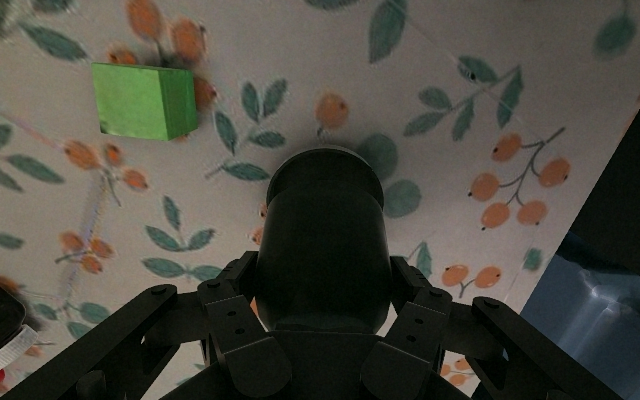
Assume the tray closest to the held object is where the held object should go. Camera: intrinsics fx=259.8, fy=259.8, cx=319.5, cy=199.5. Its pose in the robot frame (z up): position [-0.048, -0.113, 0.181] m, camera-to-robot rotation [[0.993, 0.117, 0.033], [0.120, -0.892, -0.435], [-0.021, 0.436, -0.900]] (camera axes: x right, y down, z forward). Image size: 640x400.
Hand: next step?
Swing the held object's tail end 16 degrees towards the camera, pivoting on its leading end. Shift the held object 4.5 mm towards the camera. Then guide it straight in.
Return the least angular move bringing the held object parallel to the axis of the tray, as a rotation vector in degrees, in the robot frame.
[-16, -1, 0]
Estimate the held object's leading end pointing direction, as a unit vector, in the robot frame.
[-0.03, 0.27, -0.96]
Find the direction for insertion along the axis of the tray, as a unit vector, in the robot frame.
[0.00, 0.00, -1.00]
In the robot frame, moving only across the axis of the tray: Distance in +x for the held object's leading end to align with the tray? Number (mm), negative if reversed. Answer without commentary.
-0.4
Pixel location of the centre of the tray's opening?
(324, 206)
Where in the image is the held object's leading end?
(324, 225)
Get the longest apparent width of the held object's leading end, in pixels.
119
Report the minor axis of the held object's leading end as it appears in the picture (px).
81
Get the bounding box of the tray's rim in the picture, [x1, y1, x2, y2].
[269, 152, 381, 251]
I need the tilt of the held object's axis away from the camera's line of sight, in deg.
47
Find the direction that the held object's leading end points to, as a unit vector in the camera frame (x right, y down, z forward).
[0.03, -0.67, 0.75]
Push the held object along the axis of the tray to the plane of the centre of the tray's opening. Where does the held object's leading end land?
(324, 211)
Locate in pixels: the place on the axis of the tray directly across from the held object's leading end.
(324, 219)
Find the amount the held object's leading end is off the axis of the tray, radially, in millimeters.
4.5
